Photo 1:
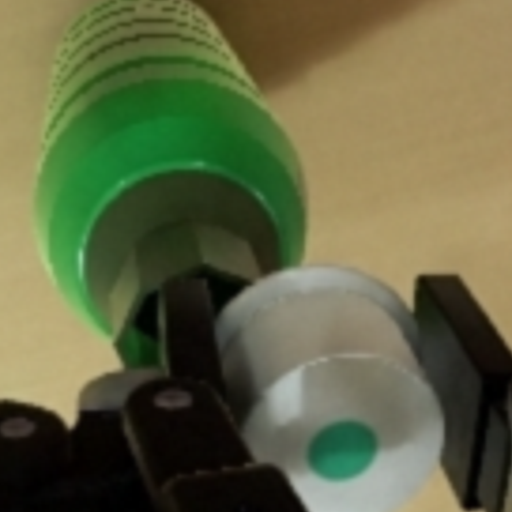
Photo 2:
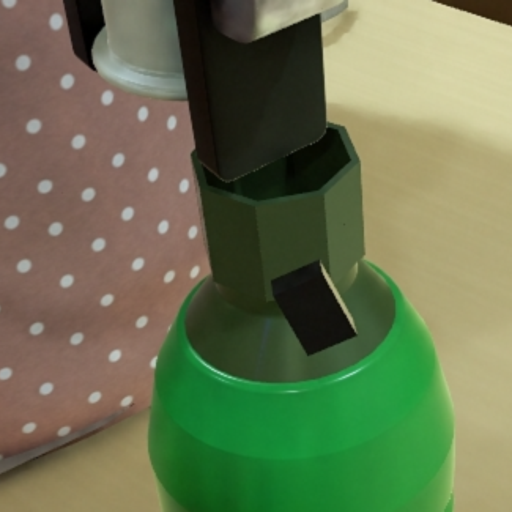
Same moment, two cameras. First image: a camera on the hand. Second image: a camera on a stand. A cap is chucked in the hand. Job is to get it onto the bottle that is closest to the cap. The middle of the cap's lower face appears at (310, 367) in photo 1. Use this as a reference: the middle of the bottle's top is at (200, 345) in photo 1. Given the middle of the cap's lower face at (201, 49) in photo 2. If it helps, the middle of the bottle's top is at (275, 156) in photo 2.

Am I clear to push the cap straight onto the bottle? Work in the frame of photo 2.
Not yet. Shift the cap 10 mm right and 12 mm towards the camera. Then slide it straight on.
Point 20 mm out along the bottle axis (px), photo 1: (214, 405)
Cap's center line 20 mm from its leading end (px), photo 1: (338, 437)
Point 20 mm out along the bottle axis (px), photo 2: (264, 48)
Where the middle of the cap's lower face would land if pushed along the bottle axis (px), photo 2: (211, 125)
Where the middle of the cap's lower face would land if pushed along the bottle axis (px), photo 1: (293, 326)
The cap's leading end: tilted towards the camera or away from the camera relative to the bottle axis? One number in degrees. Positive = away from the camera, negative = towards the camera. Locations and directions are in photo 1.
-1
